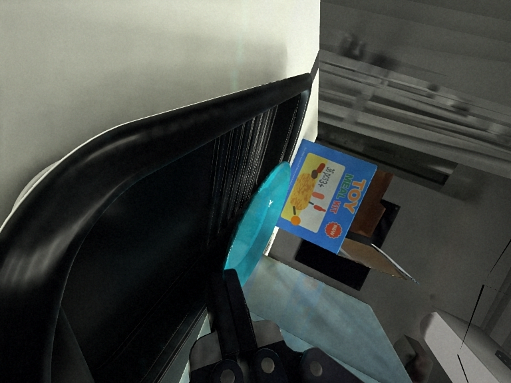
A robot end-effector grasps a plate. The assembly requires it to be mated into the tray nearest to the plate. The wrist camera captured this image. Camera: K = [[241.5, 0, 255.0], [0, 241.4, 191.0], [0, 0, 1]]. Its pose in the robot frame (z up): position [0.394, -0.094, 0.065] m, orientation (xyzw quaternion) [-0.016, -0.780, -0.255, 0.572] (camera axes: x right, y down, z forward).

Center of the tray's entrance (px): (245, 207)
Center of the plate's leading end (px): (248, 226)
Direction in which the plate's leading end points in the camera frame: [-0.88, -0.38, 0.28]
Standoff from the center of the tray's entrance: 6 mm
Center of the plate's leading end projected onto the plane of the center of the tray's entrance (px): (241, 222)
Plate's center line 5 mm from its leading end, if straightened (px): (255, 229)

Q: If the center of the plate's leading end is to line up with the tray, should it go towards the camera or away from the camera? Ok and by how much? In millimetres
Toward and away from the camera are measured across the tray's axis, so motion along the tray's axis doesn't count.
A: Can't tell exactly from this view: somewhere between 16 mm towards and 3 mm towards. A closer look or another angle would help.

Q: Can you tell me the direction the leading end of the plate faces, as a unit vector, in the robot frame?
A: [-0.06, 0.02, -1.00]

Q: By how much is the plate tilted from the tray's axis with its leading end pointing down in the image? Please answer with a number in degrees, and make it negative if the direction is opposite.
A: -1

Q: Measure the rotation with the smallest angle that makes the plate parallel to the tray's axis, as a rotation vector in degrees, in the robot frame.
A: [-1, -4, 0]

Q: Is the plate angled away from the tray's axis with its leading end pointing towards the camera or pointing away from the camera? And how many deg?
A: 4° away

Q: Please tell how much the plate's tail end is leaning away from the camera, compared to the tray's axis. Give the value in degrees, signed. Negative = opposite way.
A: -4

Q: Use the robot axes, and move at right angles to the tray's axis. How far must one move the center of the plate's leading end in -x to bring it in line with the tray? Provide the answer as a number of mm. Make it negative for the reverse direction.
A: 0
